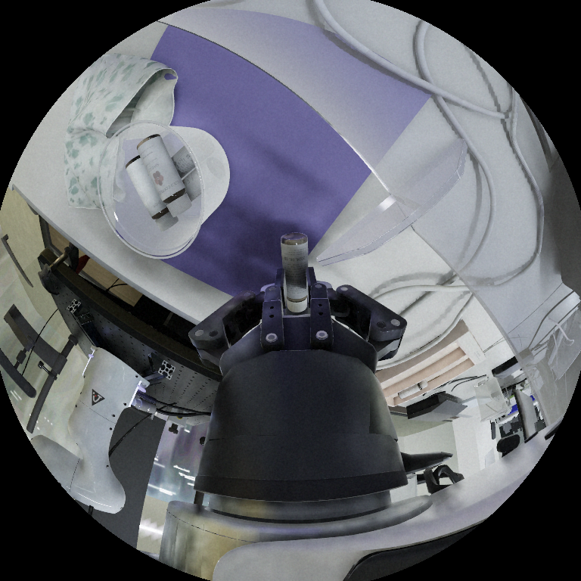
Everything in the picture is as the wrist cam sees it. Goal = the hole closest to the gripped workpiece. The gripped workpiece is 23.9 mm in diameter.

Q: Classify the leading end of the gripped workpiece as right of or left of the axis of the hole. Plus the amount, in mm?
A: Right, 0.5 mm

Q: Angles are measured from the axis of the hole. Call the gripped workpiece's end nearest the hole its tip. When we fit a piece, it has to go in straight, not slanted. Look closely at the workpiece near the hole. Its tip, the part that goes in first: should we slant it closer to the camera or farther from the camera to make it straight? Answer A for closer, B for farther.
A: B
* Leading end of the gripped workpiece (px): [297, 306]
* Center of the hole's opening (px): [296, 310]
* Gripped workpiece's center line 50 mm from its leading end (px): [295, 264]
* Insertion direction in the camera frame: [0.05, 0.75, 0.66]
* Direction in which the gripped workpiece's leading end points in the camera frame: [0.05, 0.83, 0.56]
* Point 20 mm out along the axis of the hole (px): [296, 296]
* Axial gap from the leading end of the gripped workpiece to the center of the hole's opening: 5.4 mm
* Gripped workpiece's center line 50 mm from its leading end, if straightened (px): [295, 267]
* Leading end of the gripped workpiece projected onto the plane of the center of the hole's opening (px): [297, 309]
